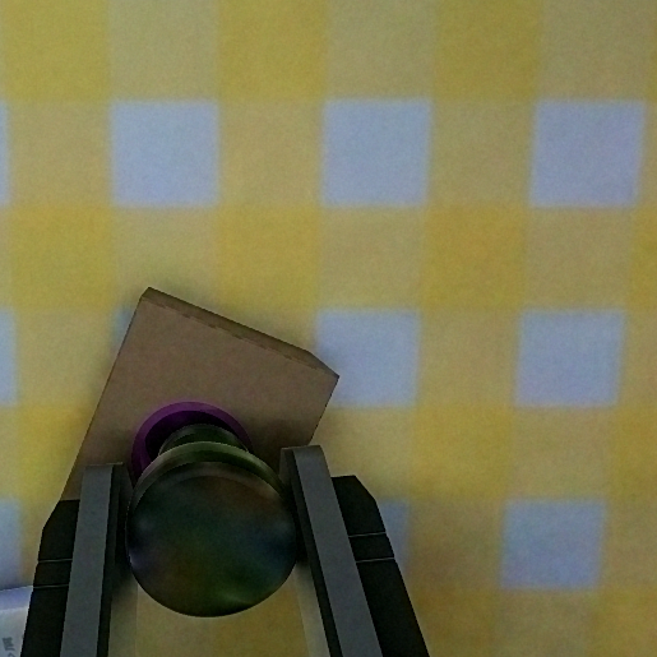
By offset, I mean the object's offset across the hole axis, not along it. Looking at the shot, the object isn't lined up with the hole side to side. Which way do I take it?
Left
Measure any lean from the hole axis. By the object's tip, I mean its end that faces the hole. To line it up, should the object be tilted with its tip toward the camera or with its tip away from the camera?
Tilt it 2° with its tip away from the camera.
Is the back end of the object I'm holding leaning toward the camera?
No.
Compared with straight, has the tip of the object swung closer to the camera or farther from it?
closer
